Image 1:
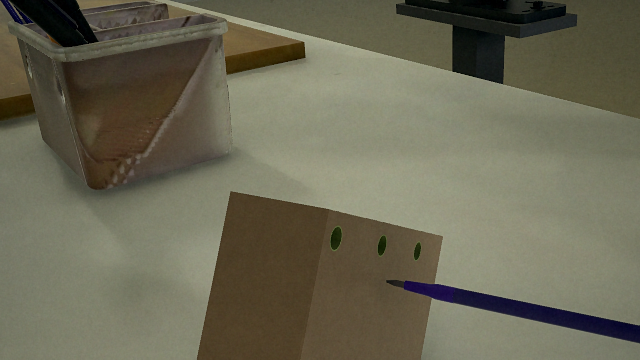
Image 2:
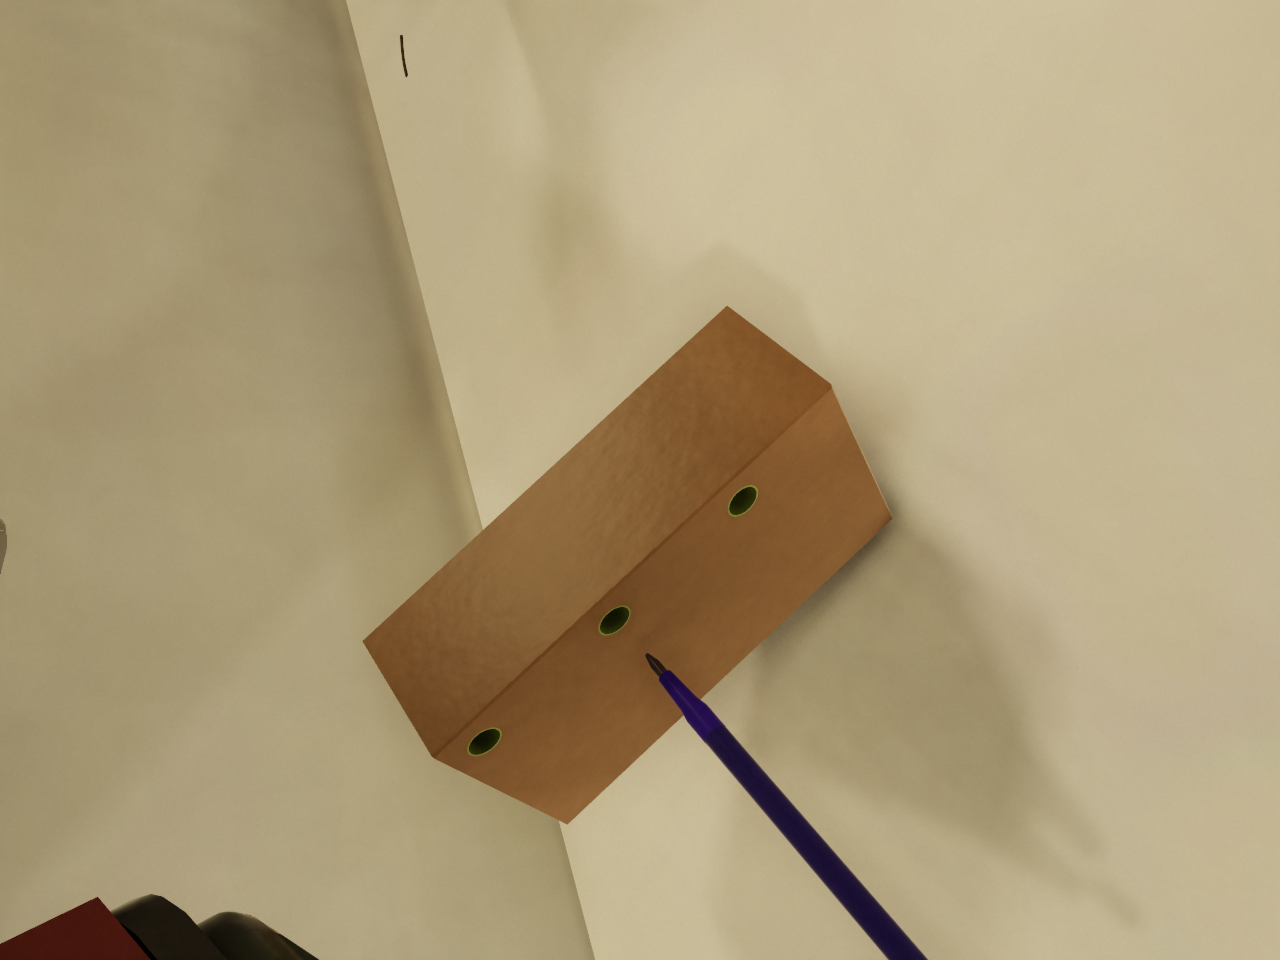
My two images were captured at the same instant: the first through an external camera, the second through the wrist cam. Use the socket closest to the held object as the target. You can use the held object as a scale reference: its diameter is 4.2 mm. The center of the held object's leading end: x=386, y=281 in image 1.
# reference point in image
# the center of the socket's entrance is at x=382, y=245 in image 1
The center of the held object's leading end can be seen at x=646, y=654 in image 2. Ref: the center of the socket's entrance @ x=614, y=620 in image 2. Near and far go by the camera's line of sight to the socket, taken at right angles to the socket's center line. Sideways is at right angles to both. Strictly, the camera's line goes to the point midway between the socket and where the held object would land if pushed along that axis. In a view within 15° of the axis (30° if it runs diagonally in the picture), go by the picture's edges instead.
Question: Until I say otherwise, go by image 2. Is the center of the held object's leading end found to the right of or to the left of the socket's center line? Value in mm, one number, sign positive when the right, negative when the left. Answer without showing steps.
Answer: 0.4

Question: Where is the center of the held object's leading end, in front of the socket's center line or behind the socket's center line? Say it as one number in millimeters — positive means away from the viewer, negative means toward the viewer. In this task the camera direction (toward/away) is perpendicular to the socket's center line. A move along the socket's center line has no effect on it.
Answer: 9.3

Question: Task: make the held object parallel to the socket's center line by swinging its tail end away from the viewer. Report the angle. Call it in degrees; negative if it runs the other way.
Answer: 1
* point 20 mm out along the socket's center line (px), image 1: x=451, y=259
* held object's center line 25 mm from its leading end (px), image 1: x=475, y=300
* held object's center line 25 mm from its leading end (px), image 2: x=736, y=759
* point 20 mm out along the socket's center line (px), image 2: x=685, y=704
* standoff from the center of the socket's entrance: 3.3 mm
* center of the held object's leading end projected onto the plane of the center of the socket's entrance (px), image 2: x=635, y=641
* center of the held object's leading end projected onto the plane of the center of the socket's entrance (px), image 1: x=375, y=278
